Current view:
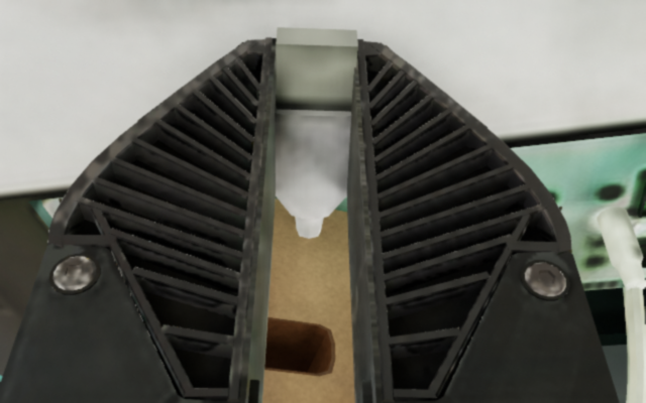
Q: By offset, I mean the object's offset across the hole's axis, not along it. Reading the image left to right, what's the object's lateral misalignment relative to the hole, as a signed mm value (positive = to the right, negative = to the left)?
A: -4.6 mm
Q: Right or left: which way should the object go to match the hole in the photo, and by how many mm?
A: Right, 4.6 mm
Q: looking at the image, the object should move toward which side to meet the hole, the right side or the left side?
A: the right side
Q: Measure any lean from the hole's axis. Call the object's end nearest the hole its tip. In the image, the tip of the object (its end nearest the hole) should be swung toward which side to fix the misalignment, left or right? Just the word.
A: left
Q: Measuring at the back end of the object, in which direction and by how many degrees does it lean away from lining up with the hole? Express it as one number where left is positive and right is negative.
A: +12°
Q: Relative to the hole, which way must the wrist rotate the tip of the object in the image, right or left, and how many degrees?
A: Left, 12 degrees
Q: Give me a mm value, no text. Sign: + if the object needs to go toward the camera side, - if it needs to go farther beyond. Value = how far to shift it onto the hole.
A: 10.8
